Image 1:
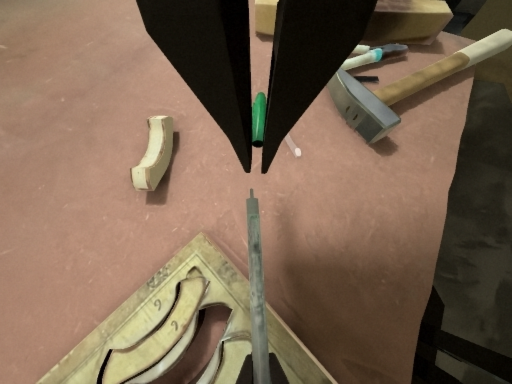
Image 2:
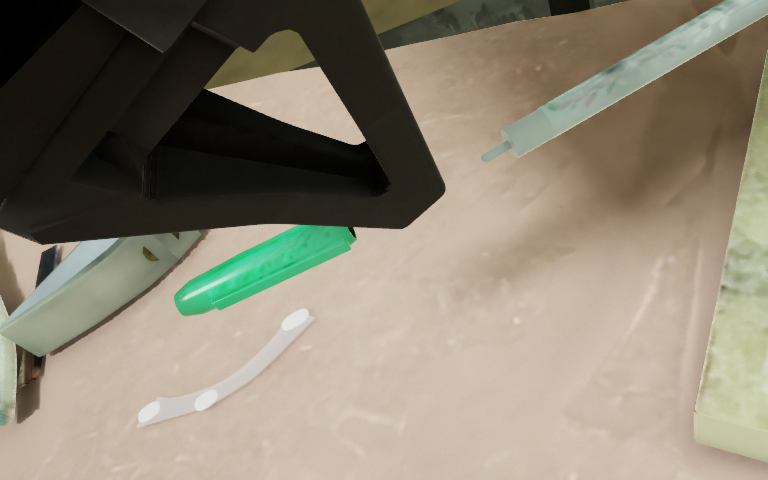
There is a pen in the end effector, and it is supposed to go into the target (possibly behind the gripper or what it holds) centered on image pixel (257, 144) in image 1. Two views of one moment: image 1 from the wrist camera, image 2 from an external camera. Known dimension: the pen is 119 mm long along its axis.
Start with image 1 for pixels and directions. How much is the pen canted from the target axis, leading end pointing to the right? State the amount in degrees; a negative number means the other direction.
-6.8
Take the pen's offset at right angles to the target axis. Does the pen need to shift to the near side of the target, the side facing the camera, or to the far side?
far
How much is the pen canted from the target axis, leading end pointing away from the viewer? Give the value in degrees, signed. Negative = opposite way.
-0.4
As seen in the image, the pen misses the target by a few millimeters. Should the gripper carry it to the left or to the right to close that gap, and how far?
To the right, 2 mm
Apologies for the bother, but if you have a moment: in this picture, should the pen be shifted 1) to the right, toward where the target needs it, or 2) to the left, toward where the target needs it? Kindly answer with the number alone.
1
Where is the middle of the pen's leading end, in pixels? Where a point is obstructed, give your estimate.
[251, 188]
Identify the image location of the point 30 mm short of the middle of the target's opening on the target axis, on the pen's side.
[255, 183]
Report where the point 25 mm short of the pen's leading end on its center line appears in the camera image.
[253, 230]
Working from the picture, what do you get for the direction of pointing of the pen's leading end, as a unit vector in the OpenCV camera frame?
[-0.06, -0.94, 0.34]
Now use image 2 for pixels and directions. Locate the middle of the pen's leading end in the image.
[481, 160]
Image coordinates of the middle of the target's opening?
[348, 223]
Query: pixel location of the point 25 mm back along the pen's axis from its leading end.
[578, 104]
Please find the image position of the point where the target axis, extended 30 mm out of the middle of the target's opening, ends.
[465, 167]
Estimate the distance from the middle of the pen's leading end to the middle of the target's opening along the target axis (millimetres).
34
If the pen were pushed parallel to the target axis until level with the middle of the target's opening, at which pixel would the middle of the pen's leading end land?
[347, 225]
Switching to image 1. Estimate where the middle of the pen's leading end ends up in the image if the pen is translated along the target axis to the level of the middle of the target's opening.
[254, 142]
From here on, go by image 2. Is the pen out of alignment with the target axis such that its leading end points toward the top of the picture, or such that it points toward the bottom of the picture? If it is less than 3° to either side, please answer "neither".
down
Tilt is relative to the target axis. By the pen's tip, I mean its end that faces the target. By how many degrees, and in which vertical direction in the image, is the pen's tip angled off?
4.1° down
